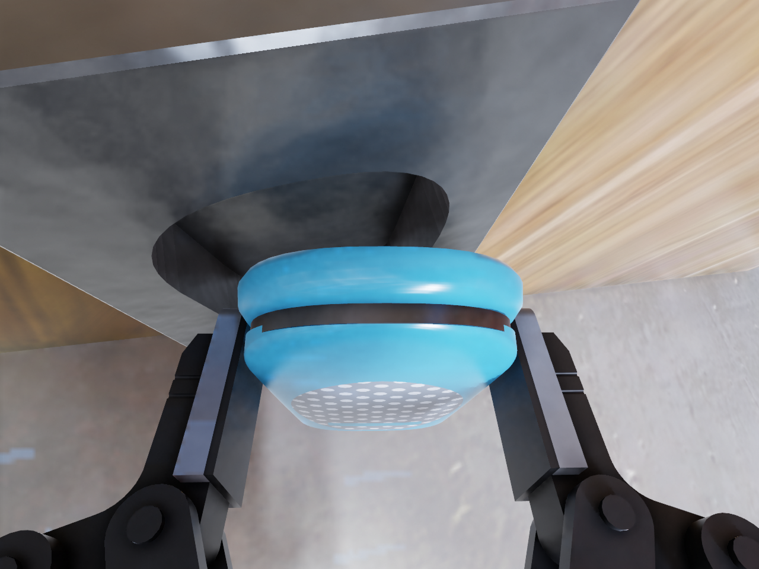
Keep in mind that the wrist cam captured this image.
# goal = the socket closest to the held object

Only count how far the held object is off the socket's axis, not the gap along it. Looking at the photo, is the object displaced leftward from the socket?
No
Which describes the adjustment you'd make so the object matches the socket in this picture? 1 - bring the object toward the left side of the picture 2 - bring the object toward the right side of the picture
1
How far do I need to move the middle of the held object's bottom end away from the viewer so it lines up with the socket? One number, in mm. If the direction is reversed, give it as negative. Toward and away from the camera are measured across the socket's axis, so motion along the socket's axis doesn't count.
-5.1
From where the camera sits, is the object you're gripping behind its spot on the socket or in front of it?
Behind
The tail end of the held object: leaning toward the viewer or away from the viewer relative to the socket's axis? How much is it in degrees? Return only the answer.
away, 0.4°
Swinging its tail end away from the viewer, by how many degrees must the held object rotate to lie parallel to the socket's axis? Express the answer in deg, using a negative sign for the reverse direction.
-0.4
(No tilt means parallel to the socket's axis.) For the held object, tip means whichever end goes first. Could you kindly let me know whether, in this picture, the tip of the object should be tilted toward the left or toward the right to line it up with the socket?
The tip should be tilted toward the left.
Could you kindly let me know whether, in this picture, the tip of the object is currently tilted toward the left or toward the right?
The tip is tilted toward the right.
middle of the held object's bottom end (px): [376, 304]
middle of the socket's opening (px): [317, 272]
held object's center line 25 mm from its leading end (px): [378, 410]
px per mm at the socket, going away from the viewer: 1.6
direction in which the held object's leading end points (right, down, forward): [-0.01, -0.95, 0.32]
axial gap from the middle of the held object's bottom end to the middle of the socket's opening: 9.9 mm
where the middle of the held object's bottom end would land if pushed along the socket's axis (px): [367, 268]
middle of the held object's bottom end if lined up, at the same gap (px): [326, 311]
